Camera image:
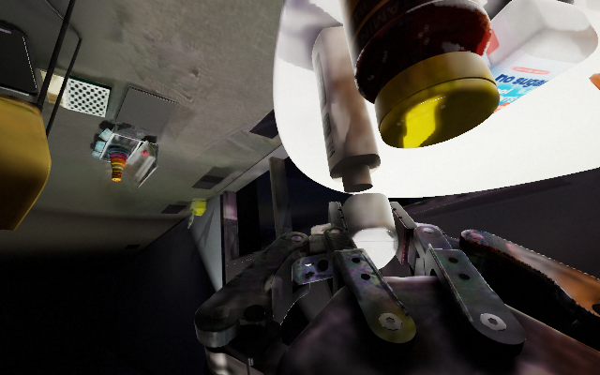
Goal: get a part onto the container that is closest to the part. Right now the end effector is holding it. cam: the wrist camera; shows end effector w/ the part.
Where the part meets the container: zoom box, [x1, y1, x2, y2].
[300, 160, 400, 260]
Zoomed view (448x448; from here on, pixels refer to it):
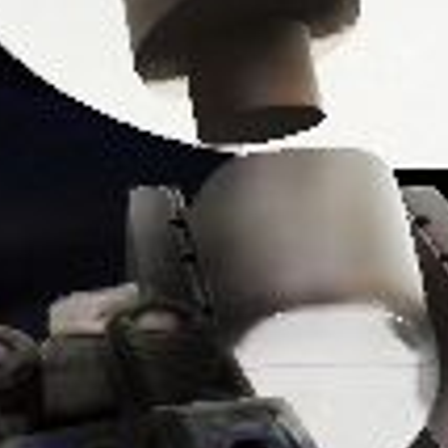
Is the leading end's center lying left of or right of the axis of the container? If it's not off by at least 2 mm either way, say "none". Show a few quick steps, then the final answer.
Leading end at (285, 261), container at (262, 127)
Gap along the axis ≈ 18.6 mm
Pushed straight on, it lands at (260, 131)
Its miss has a component of 2.9 px left
Scale that way ≈ 7.28 px/mm
Offset = 2.9 / 7.28 = 0.4 mm
So: none
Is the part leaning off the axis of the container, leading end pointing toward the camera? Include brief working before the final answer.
If it were straight, the part would be seen about 81° from end-on
It's seen about 53° from end-on
Its rear end leans 81 - 53 = 28° toward the camera, so its leading end points away from the camera
So: no
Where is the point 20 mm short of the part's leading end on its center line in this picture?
(311, 390)
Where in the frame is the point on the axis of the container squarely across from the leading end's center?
(288, 258)
